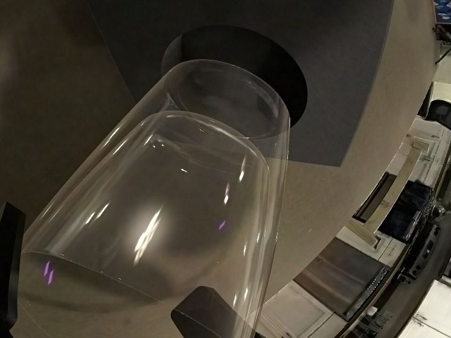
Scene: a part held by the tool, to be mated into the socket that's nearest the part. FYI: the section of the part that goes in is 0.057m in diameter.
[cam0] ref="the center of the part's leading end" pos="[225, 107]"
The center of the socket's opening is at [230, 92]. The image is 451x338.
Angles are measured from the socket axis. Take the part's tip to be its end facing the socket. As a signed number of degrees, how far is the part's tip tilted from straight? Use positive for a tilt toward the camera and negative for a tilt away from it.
+8°
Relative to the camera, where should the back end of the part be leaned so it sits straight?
Toward the camera
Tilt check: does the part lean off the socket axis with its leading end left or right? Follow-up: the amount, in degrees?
Right, 3°
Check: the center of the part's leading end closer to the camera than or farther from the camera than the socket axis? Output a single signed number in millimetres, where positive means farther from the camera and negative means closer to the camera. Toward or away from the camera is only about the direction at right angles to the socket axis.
3.1
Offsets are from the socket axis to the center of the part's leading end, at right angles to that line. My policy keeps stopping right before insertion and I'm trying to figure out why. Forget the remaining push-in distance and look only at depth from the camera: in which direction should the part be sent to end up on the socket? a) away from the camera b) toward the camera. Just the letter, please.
b
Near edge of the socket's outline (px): [253, 30]
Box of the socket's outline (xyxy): [161, 24, 307, 139]
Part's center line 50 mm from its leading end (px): [166, 232]
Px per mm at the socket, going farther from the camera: 1.8
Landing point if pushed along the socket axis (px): [229, 97]
